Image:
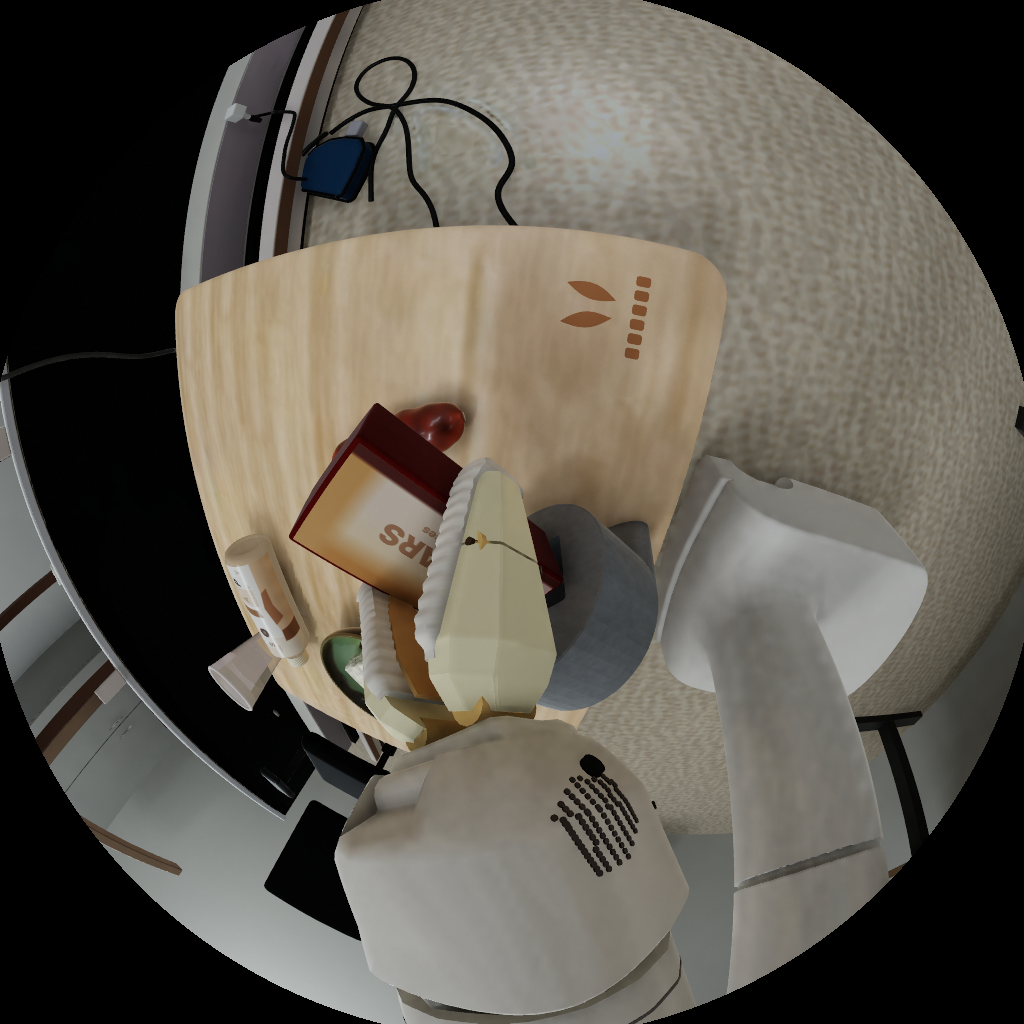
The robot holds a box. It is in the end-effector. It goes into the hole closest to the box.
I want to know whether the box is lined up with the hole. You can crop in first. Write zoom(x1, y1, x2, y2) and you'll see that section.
zoom(240, 370, 640, 770)
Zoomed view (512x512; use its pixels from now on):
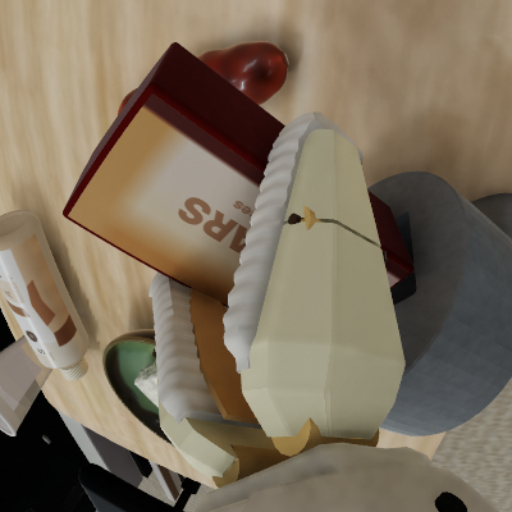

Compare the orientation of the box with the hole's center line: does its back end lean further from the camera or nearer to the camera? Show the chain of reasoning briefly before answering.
If it were straight, the box would be seen about 57° from end-on
It's seen about 53° from end-on
Its back end leans 57 - 53 = 4° nearer to the camera, so its leading end points further from the camera
Answer: Nearer

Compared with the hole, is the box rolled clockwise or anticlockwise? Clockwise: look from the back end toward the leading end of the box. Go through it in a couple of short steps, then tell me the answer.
Across its leading end, its midline runs from x=306, y=314 to x=403, y=236
Matched to the hole, that would run from x=306, y=303 to x=406, y=247
So it's rolled about 12° anticlockwise
Answer: Anticlockwise

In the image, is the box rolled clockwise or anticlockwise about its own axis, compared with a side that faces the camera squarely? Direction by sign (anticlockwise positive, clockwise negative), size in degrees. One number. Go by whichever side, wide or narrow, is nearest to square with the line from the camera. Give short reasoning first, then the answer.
Across its leading end, its midline runs from x=306, y=314 to x=403, y=236
Square to the camera, that would run from x=317, y=335 to x=387, y=220
So it's rolled about 31° clockwise
Answer: -31

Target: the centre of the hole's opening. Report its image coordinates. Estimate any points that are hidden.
x=358, y=281

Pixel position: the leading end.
x=352, y=277

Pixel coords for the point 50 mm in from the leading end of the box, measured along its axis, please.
x=264, y=223

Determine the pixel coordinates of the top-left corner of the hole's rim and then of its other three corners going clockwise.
x=315, y=272, x=408, y=210, x=416, y=292, x=309, y=348

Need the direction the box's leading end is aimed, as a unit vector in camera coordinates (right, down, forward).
[0.69, 0.53, 0.50]

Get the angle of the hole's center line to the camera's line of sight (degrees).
56 degrees

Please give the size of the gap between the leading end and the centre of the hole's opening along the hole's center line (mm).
3.5 mm

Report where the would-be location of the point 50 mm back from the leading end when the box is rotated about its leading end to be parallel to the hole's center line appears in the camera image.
x=261, y=222

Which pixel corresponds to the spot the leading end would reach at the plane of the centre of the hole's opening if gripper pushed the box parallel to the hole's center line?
x=358, y=281
